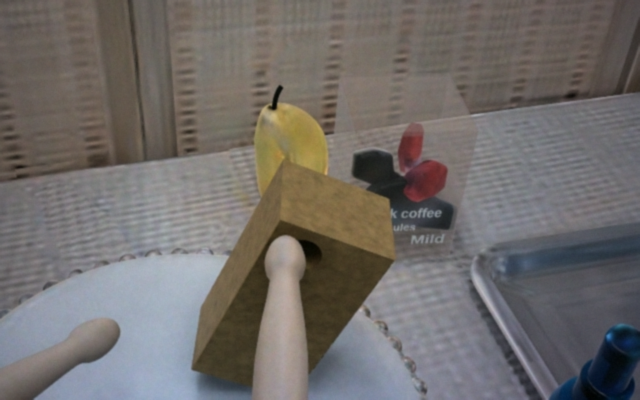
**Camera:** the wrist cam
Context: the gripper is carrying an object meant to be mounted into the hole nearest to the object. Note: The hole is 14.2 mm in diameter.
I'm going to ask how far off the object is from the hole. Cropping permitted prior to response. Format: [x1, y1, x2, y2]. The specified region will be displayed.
[200, 120, 420, 340]
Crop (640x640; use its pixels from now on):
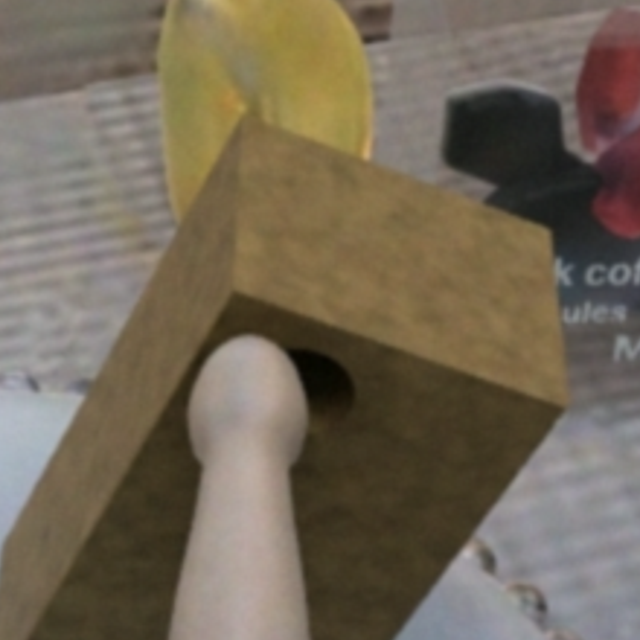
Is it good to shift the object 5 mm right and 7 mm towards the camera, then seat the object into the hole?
No. That move goes the wrong way. Move the object 5 mm right and 7 mm away from the camera. Then push it straight in.
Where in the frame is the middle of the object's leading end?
[250, 351]
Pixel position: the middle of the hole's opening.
[295, 393]
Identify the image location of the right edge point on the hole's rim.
[355, 395]
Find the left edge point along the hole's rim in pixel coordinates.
[235, 391]
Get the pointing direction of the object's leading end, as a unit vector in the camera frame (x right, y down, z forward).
[-0.01, -0.64, 0.77]
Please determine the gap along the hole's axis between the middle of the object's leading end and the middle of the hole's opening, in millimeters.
1
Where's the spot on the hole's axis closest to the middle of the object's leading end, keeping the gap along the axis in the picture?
[295, 397]
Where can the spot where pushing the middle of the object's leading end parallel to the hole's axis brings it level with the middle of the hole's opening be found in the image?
[250, 346]
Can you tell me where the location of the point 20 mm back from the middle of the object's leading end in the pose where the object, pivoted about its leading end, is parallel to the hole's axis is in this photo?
[244, 474]
